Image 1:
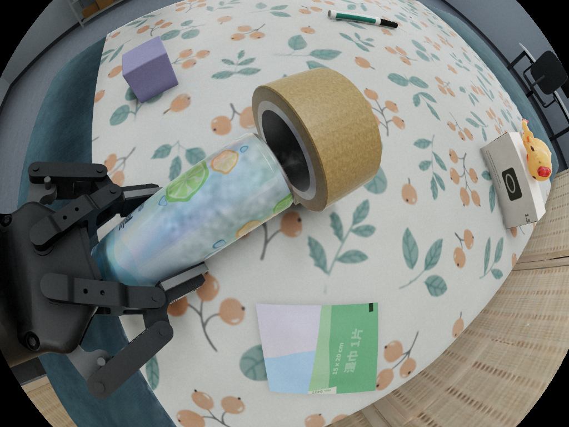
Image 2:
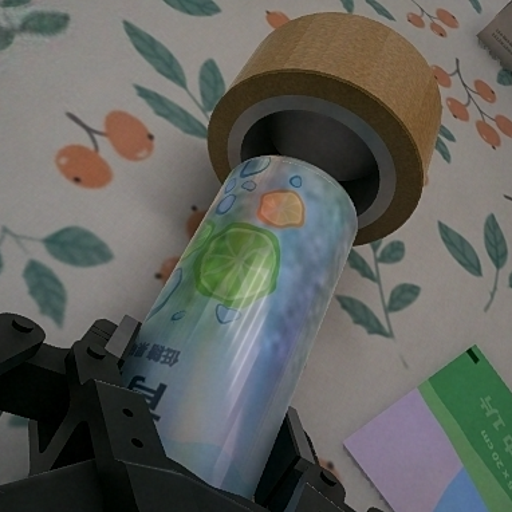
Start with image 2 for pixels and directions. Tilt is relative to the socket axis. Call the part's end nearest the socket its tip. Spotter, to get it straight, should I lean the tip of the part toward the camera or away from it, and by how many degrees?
Away from the camera, 6°
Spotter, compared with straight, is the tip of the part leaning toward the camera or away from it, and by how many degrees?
Toward the camera, 6°
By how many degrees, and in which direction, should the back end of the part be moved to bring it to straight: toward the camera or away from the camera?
6°, toward the camera
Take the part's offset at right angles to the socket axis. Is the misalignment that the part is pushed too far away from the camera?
Yes
